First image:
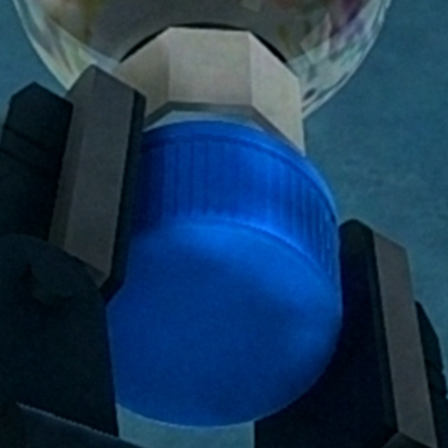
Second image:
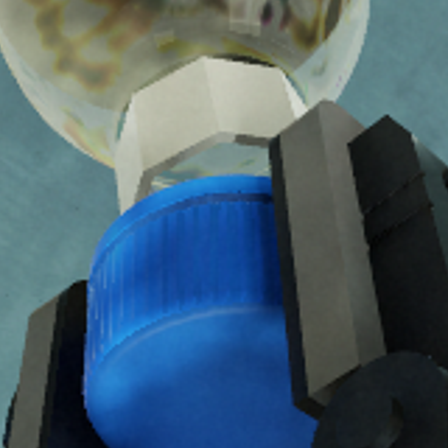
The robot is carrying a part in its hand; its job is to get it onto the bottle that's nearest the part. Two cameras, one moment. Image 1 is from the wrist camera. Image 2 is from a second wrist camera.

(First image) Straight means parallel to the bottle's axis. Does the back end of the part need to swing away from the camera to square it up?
Yes
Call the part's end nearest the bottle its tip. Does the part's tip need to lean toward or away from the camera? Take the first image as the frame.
It needs to lean toward the camera.
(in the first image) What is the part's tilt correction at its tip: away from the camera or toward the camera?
The tip needs 6° toward the camera.
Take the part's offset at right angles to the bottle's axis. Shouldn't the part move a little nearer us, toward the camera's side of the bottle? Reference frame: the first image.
No
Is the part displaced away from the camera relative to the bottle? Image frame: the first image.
No
